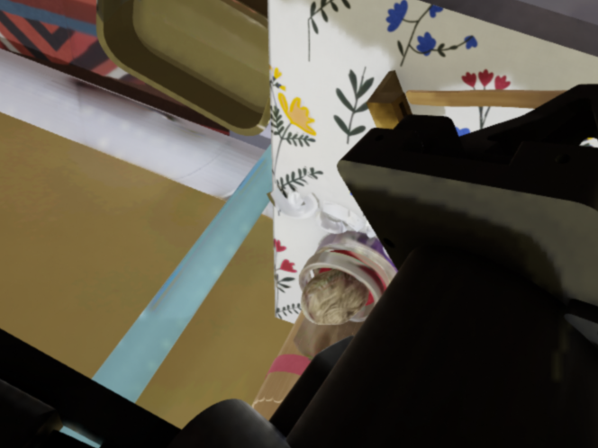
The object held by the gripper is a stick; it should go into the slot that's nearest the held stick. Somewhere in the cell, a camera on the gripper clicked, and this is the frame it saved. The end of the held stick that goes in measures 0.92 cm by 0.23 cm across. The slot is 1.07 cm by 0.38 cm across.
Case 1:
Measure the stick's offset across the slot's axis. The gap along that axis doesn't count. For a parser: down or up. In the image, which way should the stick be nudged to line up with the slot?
down
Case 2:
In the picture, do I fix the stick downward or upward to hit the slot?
Fix it downward in the picture.
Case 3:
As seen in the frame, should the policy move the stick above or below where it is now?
Below
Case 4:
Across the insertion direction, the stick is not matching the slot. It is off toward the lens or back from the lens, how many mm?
Toward the lens, 2 mm.
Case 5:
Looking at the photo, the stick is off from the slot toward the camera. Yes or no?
Yes
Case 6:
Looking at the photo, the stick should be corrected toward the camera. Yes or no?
No
